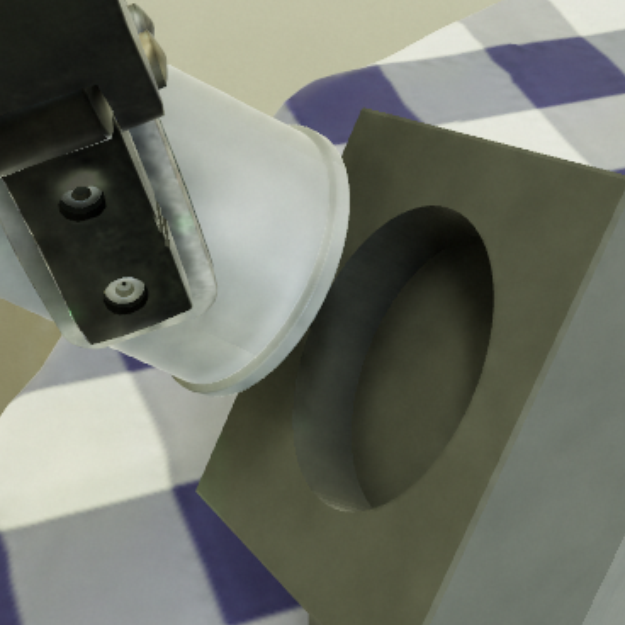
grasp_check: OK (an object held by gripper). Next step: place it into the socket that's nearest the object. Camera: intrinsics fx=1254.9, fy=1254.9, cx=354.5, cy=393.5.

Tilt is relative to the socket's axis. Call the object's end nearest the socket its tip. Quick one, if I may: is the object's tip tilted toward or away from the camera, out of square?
Away
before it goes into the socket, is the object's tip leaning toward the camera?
no
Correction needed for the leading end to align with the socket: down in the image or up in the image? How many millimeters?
down, 6 mm
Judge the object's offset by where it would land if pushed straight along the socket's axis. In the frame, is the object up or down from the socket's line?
It's up from the line in the frame.
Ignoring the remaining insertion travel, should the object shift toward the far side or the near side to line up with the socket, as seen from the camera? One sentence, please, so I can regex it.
It should shift toward the near side.
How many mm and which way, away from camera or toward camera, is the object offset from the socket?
20 mm away from the camera.
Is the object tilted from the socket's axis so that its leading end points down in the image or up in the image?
down
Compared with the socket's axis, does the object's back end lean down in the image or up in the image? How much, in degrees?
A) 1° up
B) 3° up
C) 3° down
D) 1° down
B
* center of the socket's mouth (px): (384, 356)
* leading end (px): (254, 262)
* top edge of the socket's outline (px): (443, 206)
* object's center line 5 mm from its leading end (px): (229, 250)
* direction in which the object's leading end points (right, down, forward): [0.73, 0.31, 0.61]
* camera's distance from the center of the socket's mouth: 19.0 cm
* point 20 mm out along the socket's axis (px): (274, 313)
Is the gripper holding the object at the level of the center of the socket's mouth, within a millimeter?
no
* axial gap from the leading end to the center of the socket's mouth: 16 mm
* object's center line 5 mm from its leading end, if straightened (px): (227, 251)
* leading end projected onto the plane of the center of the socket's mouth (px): (335, 296)
